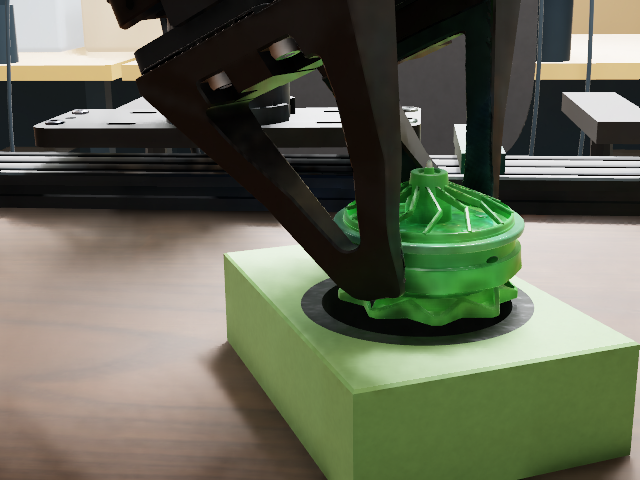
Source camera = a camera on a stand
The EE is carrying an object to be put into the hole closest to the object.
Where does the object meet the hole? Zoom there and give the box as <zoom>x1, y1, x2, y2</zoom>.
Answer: <zoom>160, 40, 520, 400</zoom>
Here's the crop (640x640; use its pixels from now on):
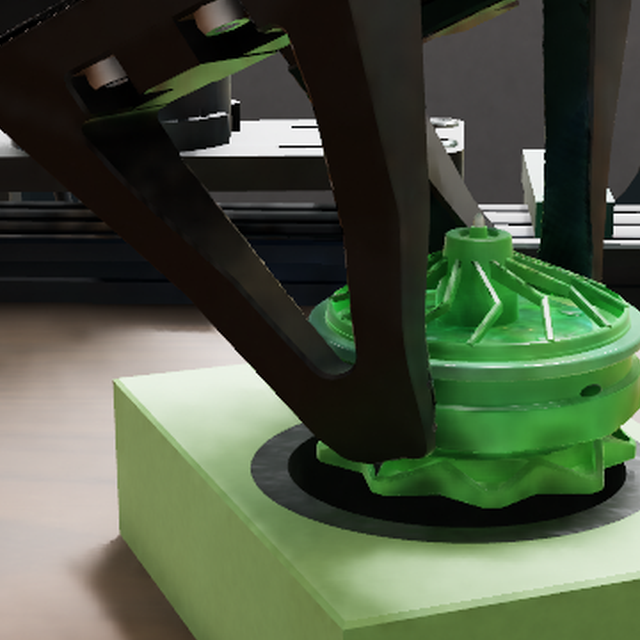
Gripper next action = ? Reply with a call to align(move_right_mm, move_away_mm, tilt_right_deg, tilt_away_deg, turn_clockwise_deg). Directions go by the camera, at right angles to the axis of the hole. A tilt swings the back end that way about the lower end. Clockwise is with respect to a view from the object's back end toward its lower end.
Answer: align(-2.7, -1.1, 0, 1, 0)
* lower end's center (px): (473, 449)
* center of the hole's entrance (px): (455, 464)
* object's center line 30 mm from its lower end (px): (477, 262)
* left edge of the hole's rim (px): (288, 460)
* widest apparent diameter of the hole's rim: 338 px
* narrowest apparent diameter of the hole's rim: 115 px
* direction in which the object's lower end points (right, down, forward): [0.01, 0.96, 0.30]
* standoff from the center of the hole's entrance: 2 mm
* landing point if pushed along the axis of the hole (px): (473, 462)
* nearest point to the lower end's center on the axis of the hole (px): (455, 451)
